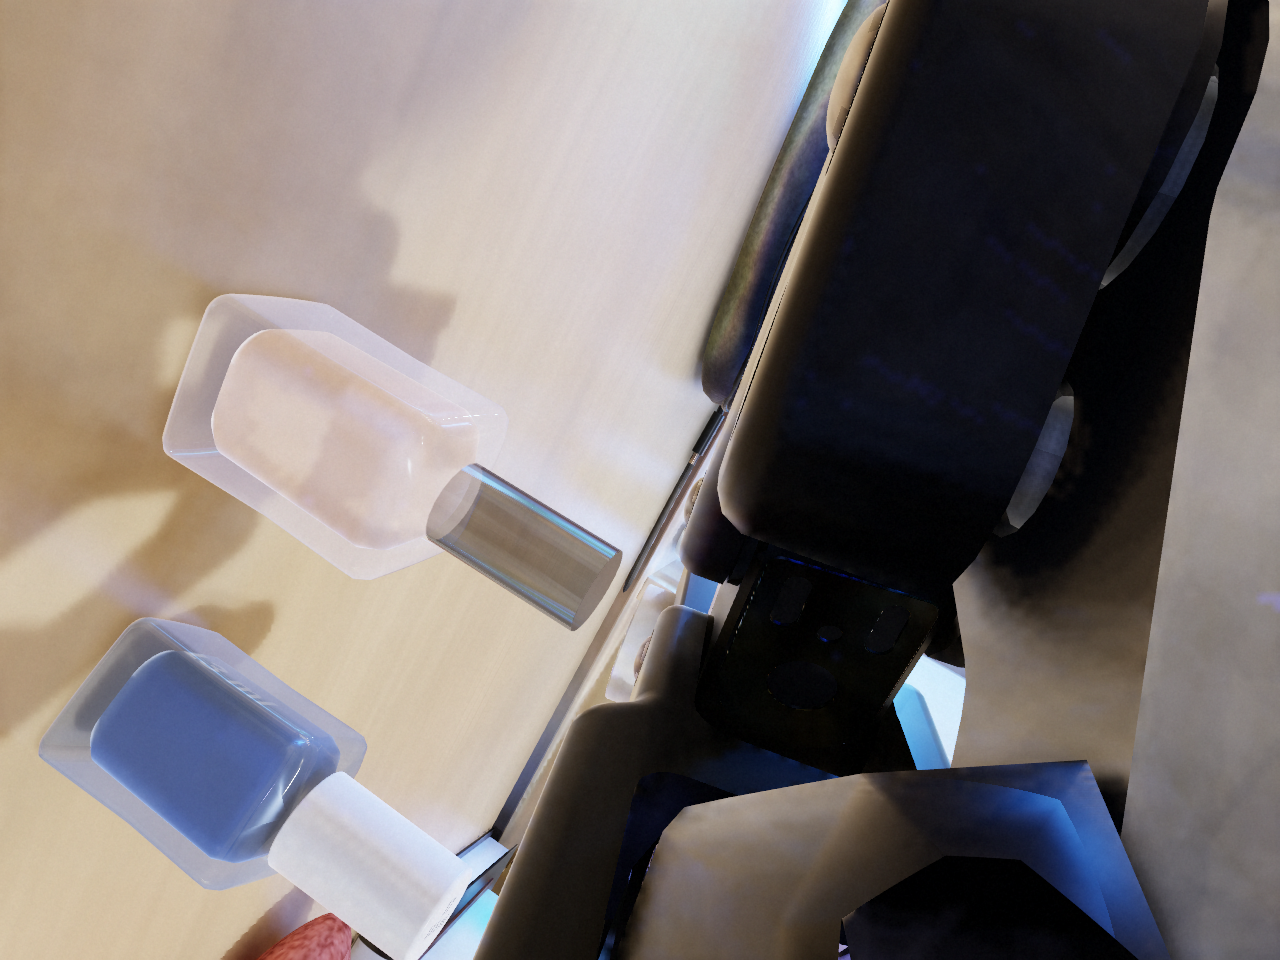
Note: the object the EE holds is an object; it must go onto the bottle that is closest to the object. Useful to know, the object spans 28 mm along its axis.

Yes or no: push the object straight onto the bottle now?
No. Swing the object's back end 10° toward the bottom of the picture and 3° toward the viewer, pivoting on its leading end. Move the object 3.6 mm toward the top of the picture and 4.8 mm toward the viewer. Then guide it straight on.
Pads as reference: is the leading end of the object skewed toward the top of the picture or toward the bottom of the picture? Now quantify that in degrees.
Hard to tell from this view: somewhere between 12° up and 20° down. A closer look or another angle would help.
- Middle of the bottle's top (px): (597, 591)
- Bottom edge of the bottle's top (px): (572, 632)
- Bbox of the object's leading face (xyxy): [604, 583, 650, 697]
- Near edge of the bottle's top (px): (590, 585)
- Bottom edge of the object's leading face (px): (605, 697)
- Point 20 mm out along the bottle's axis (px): (721, 668)
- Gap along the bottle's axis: 6.6 mm
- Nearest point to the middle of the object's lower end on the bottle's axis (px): (637, 615)
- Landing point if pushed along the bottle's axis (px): (589, 615)
